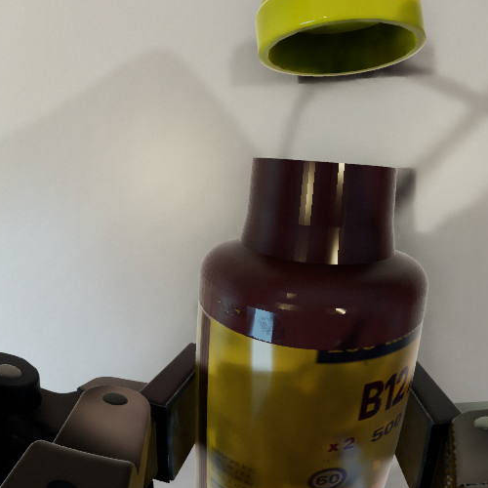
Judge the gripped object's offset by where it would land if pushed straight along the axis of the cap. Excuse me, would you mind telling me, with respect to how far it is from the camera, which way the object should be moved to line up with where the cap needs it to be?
Farther from the camera

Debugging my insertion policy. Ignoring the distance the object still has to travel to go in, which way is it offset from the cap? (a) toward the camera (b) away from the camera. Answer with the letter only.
a

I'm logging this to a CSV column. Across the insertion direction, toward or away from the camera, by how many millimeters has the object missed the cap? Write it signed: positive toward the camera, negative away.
1.9

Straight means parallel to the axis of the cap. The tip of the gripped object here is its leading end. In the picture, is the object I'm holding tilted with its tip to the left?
No

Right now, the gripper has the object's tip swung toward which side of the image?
Right

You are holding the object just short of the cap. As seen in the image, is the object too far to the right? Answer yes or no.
No

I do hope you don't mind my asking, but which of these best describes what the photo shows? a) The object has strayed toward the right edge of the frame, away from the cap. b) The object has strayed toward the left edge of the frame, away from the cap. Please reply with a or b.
b
